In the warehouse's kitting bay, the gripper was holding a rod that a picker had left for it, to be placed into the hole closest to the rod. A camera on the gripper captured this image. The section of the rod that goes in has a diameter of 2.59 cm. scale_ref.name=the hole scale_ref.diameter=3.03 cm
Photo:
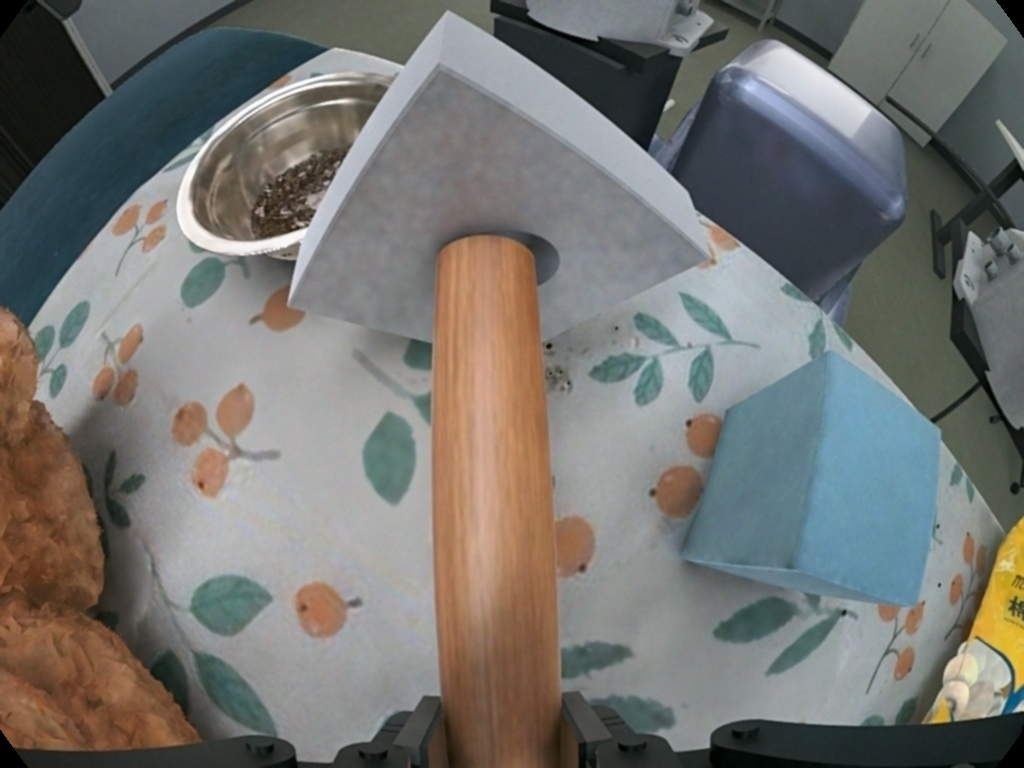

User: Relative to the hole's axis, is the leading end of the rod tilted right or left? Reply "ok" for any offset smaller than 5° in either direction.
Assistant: ok
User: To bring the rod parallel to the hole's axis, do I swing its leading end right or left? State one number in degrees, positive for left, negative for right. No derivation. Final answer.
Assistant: 1
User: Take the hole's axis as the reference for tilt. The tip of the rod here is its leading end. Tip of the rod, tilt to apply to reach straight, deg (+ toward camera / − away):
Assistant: -4°
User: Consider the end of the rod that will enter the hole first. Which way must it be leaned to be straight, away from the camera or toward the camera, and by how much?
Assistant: Away from the camera, 4°
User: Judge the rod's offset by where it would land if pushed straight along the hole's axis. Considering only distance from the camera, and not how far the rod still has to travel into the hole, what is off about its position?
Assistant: It is too close to the camera
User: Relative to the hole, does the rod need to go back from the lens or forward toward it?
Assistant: Back from the lens, 3.3 mm.
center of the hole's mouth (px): x=503, y=265
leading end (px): x=485, y=262
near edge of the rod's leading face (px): x=483, y=233
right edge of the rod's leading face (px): x=535, y=260
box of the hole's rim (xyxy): [446, 229, 559, 294]
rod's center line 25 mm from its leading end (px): x=487, y=352
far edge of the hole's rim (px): x=503, y=294
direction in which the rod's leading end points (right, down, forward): [-0.04, -0.97, 0.26]
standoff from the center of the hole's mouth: 1.1 mm
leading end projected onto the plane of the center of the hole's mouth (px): x=485, y=258
